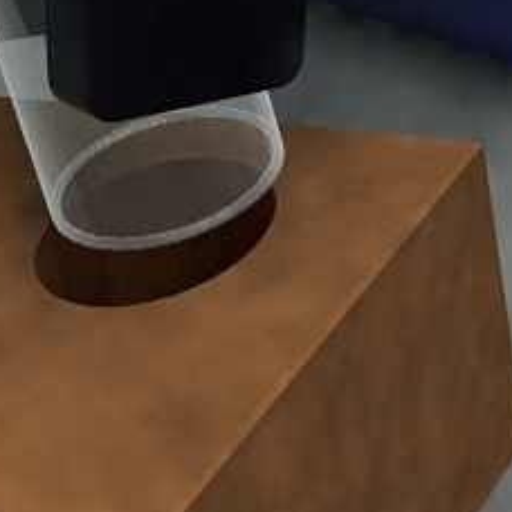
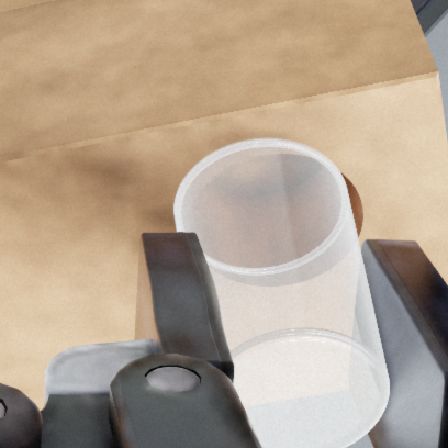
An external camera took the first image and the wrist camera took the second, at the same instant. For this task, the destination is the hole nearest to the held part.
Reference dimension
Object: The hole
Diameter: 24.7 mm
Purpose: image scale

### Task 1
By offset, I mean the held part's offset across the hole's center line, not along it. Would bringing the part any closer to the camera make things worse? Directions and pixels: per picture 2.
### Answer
Yes
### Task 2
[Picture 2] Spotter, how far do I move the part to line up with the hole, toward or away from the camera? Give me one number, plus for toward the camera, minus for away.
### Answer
-5.1 mm
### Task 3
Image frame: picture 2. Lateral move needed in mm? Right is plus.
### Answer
1.6 mm
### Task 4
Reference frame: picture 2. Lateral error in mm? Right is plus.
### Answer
-1.6 mm
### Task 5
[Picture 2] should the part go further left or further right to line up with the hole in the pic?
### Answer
further right
